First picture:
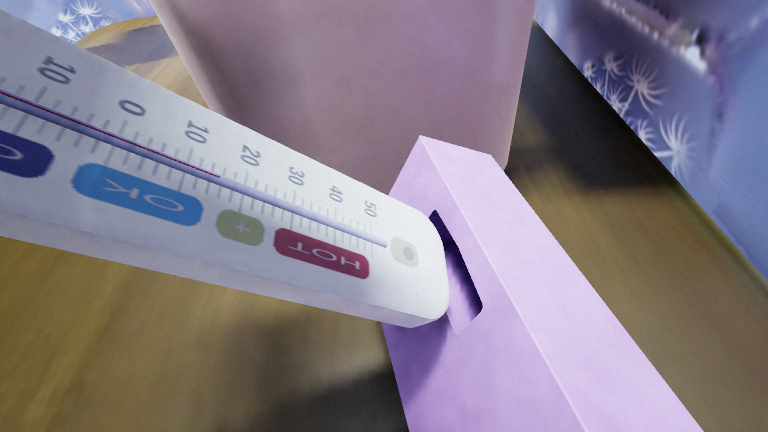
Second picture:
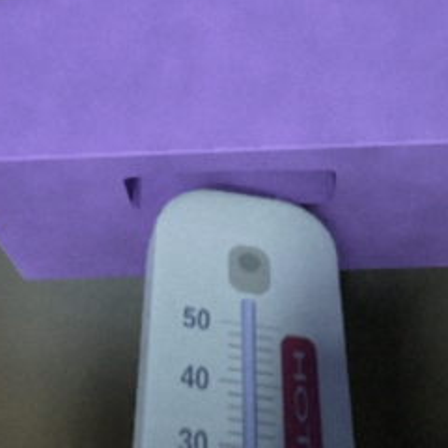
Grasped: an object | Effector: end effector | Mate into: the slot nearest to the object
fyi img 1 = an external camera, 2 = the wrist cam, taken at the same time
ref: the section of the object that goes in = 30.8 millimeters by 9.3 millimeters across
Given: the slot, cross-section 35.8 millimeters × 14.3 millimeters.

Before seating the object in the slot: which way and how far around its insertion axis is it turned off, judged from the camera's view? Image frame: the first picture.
clockwise 17°
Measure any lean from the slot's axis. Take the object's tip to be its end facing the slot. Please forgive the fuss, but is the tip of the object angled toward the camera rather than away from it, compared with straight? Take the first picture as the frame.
No
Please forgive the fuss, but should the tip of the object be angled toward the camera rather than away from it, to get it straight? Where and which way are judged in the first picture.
Yes
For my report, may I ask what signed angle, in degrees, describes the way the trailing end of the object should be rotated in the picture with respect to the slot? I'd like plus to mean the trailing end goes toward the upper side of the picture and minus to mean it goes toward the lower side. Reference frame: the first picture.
-10°
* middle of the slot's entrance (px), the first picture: (445, 265)
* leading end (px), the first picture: (436, 274)
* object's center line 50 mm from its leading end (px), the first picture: (265, 212)
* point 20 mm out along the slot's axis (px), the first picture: (381, 258)
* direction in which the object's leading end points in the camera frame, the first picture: [0.75, 0.33, 0.57]
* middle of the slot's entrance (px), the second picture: (230, 189)
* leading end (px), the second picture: (241, 208)
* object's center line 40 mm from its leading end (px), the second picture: (243, 420)
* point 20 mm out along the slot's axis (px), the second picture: (232, 299)
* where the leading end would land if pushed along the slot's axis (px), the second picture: (241, 193)
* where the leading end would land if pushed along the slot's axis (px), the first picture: (445, 274)
